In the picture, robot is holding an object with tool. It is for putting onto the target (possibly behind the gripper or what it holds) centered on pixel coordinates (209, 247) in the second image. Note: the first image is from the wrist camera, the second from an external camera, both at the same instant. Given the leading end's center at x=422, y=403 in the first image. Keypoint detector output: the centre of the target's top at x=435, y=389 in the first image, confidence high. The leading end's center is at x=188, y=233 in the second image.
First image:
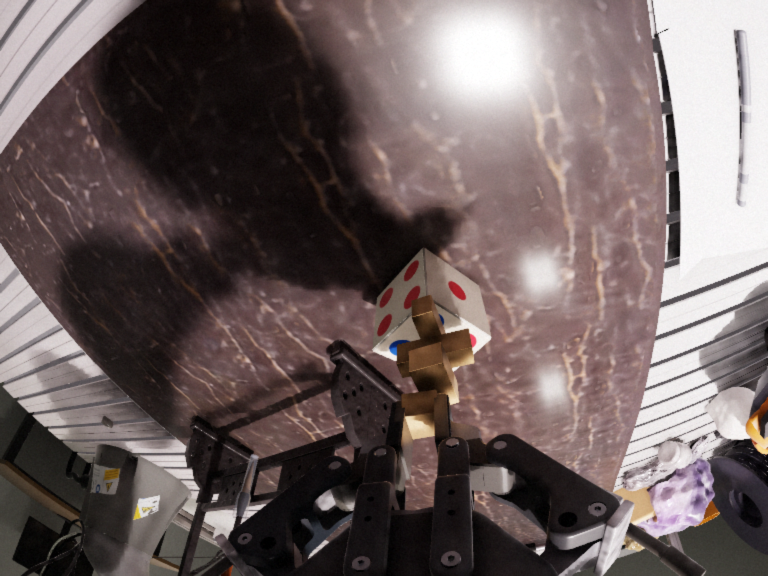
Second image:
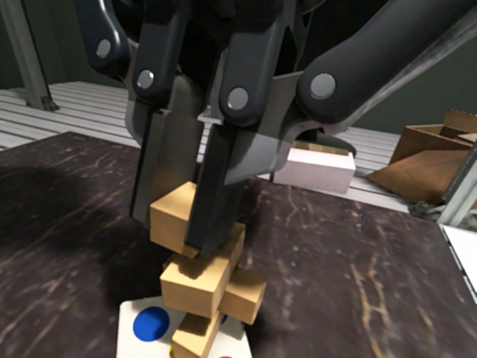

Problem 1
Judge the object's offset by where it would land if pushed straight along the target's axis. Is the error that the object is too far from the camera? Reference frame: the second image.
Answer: Yes
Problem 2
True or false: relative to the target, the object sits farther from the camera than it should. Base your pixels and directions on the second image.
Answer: True
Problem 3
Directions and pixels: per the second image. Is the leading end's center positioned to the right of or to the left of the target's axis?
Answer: left
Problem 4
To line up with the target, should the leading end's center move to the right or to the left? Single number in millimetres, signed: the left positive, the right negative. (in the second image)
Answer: -8
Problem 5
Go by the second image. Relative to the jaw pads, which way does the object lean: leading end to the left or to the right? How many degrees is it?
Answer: 0 degrees
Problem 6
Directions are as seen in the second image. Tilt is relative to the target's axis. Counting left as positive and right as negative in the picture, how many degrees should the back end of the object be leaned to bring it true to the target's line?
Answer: 3°
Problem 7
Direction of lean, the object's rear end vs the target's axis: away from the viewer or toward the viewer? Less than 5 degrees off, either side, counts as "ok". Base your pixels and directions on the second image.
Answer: ok
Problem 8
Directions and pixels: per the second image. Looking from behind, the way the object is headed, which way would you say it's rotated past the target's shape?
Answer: Clockwise.
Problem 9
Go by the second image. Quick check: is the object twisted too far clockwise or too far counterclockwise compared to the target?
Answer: clockwise
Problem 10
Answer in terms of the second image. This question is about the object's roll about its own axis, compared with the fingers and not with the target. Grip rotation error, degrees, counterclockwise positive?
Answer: +3°
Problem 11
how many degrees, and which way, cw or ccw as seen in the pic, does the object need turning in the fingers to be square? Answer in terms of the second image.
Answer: 3° cw
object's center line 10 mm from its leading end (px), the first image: x=423, y=418
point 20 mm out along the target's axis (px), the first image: x=437, y=421
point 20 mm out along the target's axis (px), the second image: x=211, y=203
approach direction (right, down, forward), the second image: [-0.09, 0.87, 0.49]
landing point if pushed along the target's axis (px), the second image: x=188, y=244
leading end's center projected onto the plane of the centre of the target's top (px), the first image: x=422, y=394
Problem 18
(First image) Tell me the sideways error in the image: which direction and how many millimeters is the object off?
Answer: Left, 7 mm
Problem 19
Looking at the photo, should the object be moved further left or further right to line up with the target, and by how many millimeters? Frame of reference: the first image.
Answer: Further right, 7 mm
